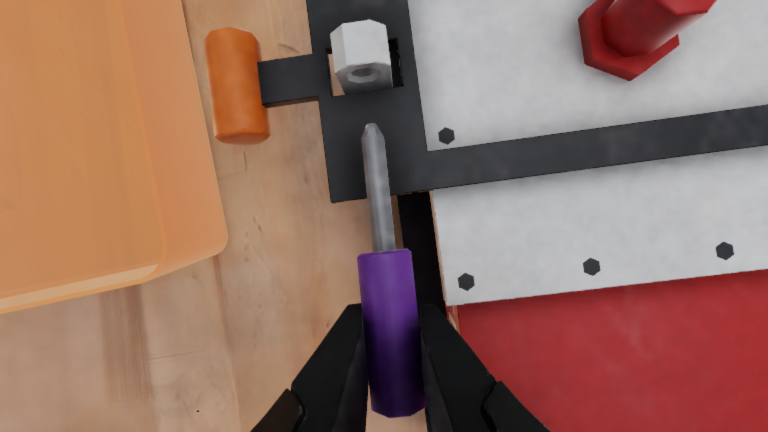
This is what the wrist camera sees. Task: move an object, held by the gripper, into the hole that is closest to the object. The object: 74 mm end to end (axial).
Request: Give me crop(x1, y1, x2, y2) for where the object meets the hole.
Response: crop(200, 0, 510, 310)
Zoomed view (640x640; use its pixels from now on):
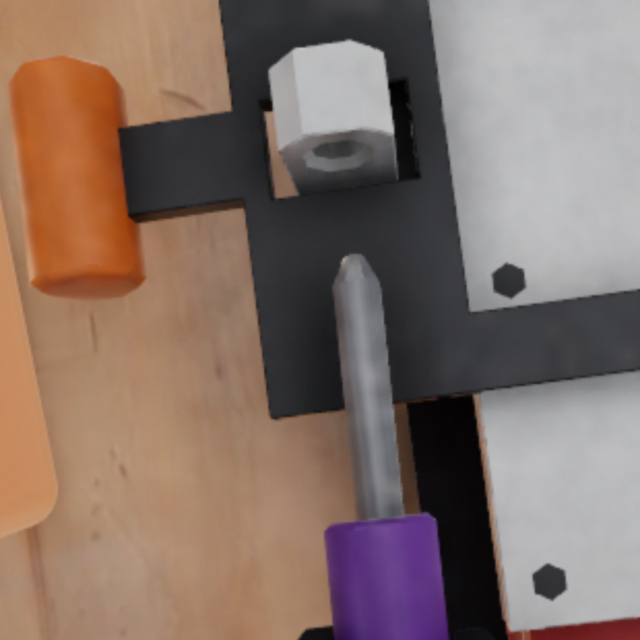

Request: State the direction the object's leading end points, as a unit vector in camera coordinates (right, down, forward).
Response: [-0.10, -0.99, 0.07]

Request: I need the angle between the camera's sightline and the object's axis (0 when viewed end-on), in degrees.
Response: 72 degrees

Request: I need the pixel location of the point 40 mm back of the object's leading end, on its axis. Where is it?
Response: (385, 563)

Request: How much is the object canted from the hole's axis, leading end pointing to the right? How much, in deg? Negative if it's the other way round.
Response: 1

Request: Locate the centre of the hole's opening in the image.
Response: (339, 155)

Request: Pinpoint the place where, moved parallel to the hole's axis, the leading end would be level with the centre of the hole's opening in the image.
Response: (337, 130)

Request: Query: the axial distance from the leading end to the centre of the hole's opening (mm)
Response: 16.7 mm

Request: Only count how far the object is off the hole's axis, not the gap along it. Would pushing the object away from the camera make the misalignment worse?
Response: No

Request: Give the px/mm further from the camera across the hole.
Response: 2.8

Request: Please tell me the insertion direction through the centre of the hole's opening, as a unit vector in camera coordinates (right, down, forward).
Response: [-0.13, -0.99, 0.03]

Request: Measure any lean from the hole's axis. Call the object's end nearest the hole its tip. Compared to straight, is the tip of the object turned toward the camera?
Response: No

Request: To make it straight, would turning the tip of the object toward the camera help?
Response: Yes

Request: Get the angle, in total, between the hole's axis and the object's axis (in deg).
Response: 3 degrees
